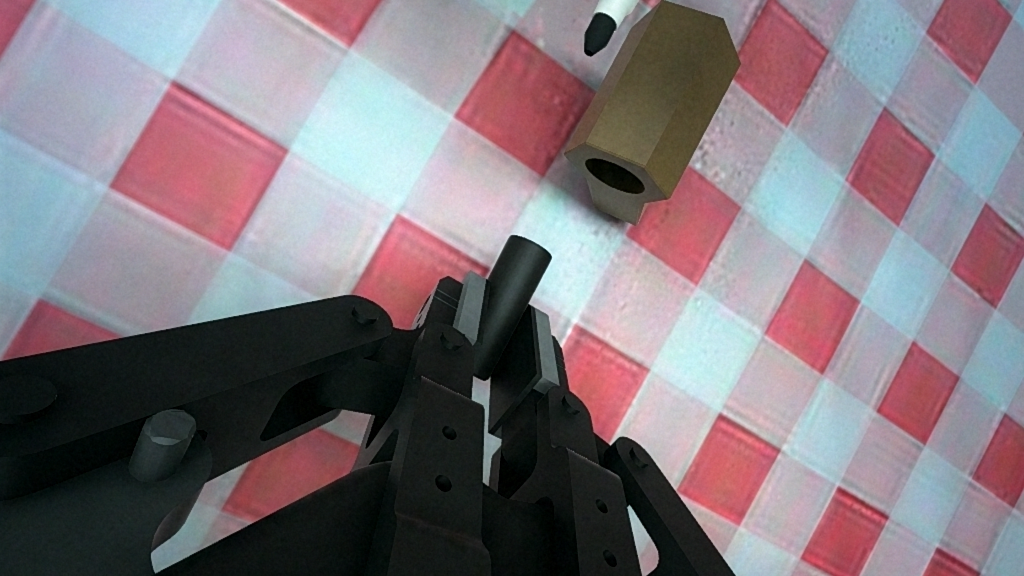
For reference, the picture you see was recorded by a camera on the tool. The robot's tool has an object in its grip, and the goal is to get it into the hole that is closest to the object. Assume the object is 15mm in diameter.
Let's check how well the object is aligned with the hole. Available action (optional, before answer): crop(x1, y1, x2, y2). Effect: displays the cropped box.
crop(380, 80, 680, 380)
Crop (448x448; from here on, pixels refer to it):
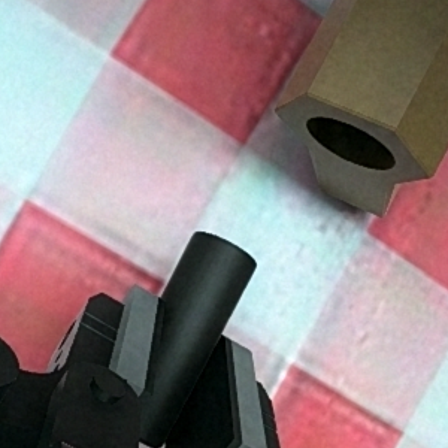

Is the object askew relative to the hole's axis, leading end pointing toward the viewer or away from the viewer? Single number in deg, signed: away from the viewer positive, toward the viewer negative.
7.3

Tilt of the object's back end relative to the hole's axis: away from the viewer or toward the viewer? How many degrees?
7.3 degrees toward

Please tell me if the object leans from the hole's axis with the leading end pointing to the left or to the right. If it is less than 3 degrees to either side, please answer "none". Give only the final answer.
none

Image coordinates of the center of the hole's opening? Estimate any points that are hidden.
(350, 144)

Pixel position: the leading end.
(225, 249)

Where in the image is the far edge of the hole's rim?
(340, 157)

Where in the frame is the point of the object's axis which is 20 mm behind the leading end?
(180, 334)

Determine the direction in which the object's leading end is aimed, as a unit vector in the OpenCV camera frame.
[0.45, -0.88, 0.16]

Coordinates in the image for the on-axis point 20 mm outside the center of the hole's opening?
(305, 228)

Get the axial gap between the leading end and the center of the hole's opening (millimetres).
32.0

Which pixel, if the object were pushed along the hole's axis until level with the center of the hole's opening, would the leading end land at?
(297, 115)

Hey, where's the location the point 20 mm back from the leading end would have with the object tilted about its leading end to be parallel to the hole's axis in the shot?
(179, 334)

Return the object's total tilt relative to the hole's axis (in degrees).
7.4
